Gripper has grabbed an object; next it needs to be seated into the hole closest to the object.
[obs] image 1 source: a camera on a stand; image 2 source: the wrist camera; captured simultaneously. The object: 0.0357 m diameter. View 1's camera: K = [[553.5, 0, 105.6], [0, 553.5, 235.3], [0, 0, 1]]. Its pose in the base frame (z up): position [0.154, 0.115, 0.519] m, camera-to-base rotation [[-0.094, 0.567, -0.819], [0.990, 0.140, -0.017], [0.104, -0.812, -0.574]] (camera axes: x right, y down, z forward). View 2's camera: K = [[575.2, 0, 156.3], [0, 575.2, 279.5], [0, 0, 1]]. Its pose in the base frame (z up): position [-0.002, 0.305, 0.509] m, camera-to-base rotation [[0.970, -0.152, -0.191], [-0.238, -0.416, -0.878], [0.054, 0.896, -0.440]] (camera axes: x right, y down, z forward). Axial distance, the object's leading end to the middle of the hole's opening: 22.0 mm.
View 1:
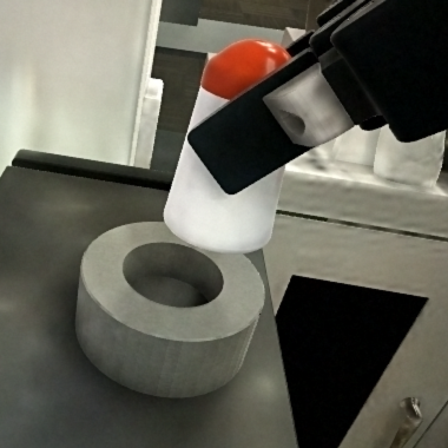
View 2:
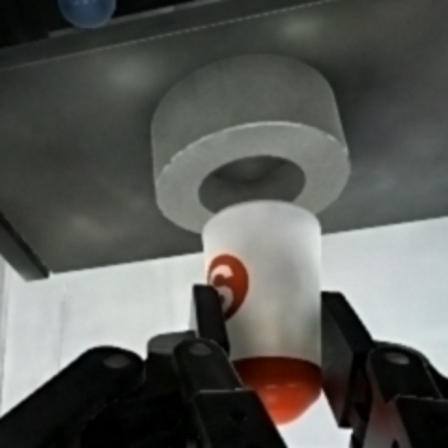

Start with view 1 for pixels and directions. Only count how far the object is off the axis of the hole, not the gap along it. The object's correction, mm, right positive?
-10 mm
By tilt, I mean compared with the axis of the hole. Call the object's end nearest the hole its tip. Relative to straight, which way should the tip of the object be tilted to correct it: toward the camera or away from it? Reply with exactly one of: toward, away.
away
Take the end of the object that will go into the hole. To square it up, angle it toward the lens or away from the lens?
Away from the lens
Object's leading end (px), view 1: (215, 227)
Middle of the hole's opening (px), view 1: (172, 272)
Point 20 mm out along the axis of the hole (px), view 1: (183, 226)
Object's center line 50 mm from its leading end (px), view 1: (253, 77)
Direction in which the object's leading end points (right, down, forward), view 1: [-0.12, 0.86, 0.50]
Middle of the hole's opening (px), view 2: (251, 189)
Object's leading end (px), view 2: (260, 228)
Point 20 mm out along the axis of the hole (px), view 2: (259, 239)
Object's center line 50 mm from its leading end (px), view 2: (268, 387)
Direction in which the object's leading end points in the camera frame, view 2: [0.03, -0.90, 0.43]
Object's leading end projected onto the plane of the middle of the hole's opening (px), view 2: (251, 171)
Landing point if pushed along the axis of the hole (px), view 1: (202, 278)
